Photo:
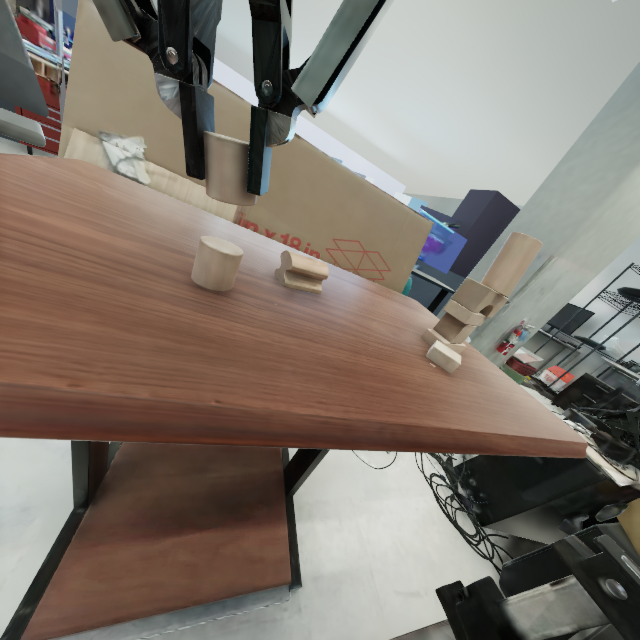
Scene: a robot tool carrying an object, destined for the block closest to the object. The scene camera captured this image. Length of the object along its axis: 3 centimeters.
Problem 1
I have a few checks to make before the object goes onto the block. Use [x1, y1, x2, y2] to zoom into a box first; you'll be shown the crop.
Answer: [120, 90, 300, 270]
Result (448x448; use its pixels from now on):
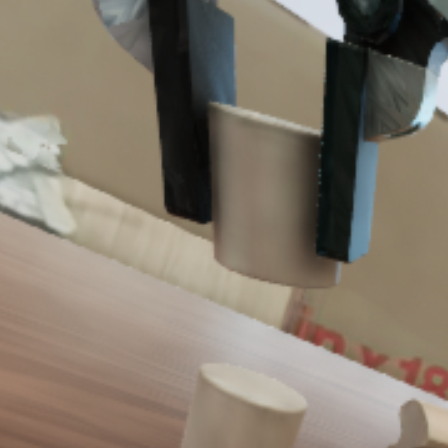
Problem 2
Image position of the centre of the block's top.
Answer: [256, 385]
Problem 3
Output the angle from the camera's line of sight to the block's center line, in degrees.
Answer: 73 deg
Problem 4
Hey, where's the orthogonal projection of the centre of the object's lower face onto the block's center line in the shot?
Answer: [286, 271]
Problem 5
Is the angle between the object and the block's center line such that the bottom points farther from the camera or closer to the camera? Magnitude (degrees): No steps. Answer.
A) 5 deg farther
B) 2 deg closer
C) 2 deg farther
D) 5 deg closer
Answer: A
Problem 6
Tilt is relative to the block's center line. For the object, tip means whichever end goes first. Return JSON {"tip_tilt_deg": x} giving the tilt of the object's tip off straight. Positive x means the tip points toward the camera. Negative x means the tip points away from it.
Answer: {"tip_tilt_deg": -5}
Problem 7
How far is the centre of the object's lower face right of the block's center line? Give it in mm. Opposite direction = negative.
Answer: -1.7
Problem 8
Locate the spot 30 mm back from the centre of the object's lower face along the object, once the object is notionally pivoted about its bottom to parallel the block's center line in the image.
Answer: [313, 135]
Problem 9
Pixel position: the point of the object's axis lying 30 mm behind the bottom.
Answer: [281, 121]
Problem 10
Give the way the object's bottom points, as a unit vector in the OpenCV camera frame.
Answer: [-0.24, 0.78, 0.58]
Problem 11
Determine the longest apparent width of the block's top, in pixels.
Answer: 114 px
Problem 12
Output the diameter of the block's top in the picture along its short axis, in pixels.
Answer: 30 px
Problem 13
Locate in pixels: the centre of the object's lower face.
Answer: [278, 271]
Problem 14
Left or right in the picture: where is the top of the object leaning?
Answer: Left
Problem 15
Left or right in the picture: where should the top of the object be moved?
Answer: Right
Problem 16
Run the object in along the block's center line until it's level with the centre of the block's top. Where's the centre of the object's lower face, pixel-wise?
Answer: [248, 388]
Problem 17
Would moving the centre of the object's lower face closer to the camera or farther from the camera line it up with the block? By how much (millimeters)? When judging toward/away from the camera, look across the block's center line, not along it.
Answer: Unclear from this view: probably between 2.0 mm farther and 13.0 mm farther. A closer look or another angle would help.
